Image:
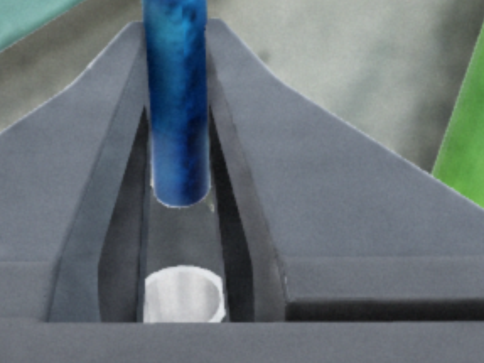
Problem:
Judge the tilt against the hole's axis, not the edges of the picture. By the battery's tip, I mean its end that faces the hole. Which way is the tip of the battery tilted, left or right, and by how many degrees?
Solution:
Left, 3 degrees
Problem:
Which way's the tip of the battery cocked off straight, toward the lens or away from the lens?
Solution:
Away
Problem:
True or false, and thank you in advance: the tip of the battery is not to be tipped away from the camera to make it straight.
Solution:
True
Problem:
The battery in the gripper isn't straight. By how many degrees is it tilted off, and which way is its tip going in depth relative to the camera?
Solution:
6°, tip away from the camera
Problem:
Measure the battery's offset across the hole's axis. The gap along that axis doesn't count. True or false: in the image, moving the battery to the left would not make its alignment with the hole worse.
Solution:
True
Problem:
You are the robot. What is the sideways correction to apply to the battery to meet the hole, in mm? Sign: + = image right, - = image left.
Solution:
-3.4 mm
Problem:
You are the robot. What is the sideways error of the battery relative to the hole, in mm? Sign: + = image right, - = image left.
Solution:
+3.4 mm
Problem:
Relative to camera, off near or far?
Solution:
Far
